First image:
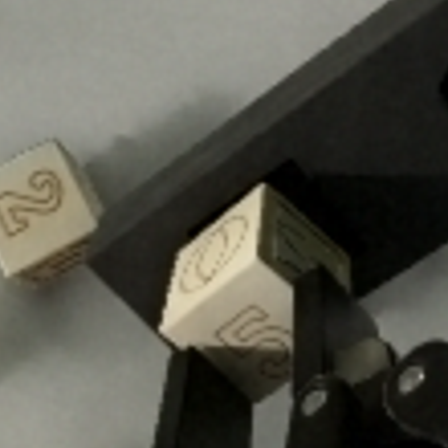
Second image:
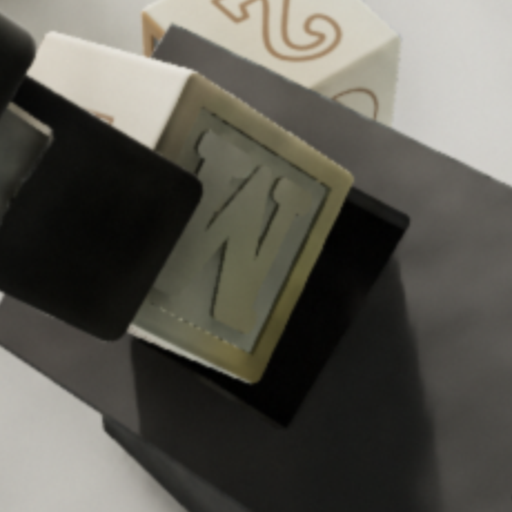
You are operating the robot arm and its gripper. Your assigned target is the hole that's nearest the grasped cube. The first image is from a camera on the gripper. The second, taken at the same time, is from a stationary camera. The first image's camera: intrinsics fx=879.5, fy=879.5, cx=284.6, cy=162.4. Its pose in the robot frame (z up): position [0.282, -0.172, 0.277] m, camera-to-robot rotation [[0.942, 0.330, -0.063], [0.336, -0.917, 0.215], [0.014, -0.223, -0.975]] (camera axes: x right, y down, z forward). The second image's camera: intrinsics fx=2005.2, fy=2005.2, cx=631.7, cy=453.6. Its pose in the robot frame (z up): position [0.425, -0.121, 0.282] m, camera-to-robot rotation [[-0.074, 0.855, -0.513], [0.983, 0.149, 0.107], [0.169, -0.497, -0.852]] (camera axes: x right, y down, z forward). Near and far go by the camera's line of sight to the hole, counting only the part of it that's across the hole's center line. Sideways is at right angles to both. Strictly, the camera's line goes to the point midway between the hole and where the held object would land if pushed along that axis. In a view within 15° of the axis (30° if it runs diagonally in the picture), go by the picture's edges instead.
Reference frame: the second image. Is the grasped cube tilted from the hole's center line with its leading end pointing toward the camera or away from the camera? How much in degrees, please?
Toward, 5.2°
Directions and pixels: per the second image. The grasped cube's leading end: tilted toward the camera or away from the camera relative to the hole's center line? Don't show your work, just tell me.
Toward
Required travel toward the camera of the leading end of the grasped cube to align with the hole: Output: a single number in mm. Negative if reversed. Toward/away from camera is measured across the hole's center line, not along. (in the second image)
4.1
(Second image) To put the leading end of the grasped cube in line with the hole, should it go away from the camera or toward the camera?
Toward
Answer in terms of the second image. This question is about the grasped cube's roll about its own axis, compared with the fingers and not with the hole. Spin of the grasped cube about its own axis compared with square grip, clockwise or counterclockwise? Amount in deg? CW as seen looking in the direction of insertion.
Counterclockwise, 6.9°
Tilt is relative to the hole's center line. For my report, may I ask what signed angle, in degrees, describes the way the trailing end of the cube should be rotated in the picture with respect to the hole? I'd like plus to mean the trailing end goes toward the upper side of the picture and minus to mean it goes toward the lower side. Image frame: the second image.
+2.5°
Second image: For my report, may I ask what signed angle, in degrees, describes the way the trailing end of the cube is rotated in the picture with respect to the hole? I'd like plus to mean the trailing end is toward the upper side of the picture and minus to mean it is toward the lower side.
-2.5°
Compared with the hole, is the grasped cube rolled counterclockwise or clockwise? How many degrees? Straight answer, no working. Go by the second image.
Counterclockwise, 6.3°
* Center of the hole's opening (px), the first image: (278, 240)
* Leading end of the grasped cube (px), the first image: (263, 254)
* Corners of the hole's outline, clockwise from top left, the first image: (185, 232), (291, 156), (370, 249), (266, 318)
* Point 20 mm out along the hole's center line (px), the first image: (278, 284)
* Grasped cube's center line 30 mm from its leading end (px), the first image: (255, 335)
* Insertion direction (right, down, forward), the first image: [-0.01, -0.41, 0.91]
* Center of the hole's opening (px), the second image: (266, 278)
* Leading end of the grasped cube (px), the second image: (234, 254)
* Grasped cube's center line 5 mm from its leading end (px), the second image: (208, 239)
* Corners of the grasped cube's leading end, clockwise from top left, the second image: (211, 131), (359, 176), (259, 388), (117, 328)
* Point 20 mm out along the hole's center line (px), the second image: (169, 216)
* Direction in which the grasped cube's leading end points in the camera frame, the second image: [0.53, 0.31, 0.79]
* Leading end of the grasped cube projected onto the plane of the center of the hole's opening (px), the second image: (248, 263)
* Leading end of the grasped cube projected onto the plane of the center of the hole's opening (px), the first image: (264, 248)
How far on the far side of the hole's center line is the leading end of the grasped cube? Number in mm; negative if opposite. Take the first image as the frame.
2.1
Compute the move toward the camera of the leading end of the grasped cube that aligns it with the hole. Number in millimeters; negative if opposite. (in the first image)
2.1
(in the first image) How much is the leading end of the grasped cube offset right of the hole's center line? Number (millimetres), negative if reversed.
-3.5
